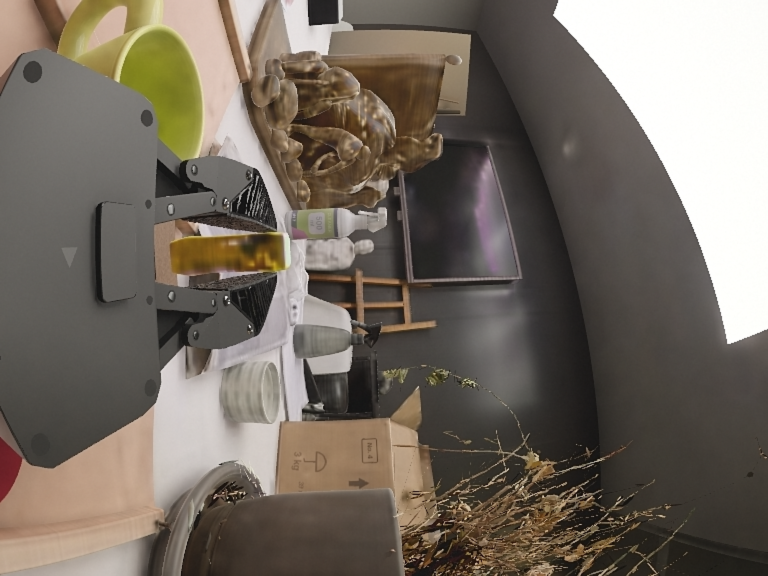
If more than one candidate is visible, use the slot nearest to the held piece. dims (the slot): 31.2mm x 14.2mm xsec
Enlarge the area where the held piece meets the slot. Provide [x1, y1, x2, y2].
[80, 140, 300, 360]
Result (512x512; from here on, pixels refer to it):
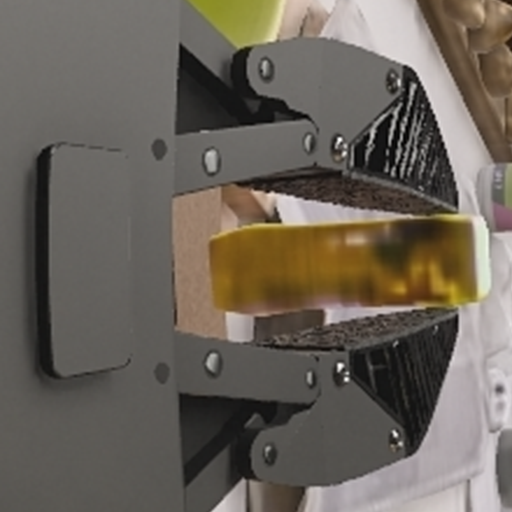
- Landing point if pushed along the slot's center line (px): [164, 277]
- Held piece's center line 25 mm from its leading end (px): [276, 269]
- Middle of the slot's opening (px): [162, 279]
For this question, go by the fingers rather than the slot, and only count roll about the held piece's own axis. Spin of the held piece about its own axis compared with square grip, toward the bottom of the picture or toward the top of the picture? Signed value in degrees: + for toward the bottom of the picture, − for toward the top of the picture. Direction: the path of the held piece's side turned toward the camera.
5
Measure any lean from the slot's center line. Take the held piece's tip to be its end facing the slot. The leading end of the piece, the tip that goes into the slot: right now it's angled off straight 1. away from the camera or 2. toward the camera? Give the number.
1
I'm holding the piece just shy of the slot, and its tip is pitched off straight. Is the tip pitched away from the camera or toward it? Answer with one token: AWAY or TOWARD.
AWAY
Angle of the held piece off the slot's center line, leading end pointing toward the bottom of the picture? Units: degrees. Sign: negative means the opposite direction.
-1
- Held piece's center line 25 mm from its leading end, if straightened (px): [285, 267]
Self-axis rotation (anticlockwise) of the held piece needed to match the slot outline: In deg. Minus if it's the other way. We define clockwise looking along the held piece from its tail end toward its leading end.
-4
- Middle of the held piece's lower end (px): [217, 272]
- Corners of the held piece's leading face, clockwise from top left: [204, 237], [223, 235], [230, 307], [211, 311]
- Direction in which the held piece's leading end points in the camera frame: [-0.99, 0.00, 0.14]
